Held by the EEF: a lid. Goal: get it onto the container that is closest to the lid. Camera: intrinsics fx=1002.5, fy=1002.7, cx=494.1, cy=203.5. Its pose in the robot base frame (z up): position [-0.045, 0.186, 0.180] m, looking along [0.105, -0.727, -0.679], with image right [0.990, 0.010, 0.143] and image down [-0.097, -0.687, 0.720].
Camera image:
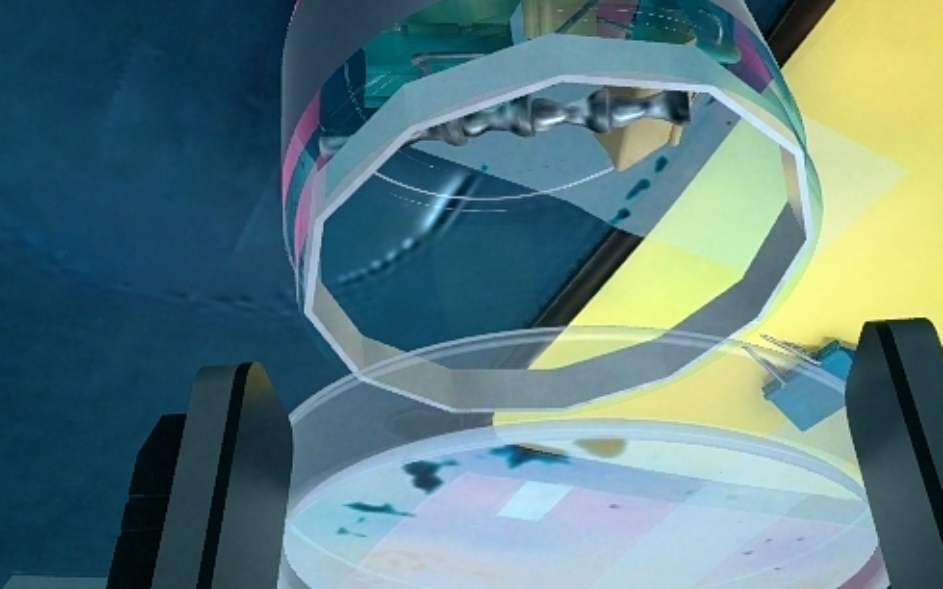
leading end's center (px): (574, 496)
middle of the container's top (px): (564, 274)
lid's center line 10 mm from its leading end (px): (577, 555)
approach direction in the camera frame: [-0.14, -0.72, 0.68]
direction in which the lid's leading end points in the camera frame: [0.00, -0.76, 0.65]
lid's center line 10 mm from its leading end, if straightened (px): (586, 553)
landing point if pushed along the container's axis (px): (535, 315)
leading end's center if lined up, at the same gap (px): (610, 456)

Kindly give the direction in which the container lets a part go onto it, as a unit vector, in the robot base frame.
[0.00, 0.00, -1.00]

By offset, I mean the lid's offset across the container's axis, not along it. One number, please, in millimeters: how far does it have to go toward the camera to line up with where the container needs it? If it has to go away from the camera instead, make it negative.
+11 mm

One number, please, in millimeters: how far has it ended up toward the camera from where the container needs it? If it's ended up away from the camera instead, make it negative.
-11 mm

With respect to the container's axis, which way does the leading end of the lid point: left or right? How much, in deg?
right, 8.7°

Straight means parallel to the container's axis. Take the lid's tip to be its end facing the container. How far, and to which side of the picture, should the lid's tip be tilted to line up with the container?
8.7° to the left

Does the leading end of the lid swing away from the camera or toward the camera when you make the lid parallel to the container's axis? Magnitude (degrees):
away, 1.5°

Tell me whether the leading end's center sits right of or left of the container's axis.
left

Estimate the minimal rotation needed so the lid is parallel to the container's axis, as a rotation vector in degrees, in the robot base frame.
[-3, 8, 0]

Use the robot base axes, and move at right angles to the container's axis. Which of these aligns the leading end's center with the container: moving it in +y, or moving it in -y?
+y
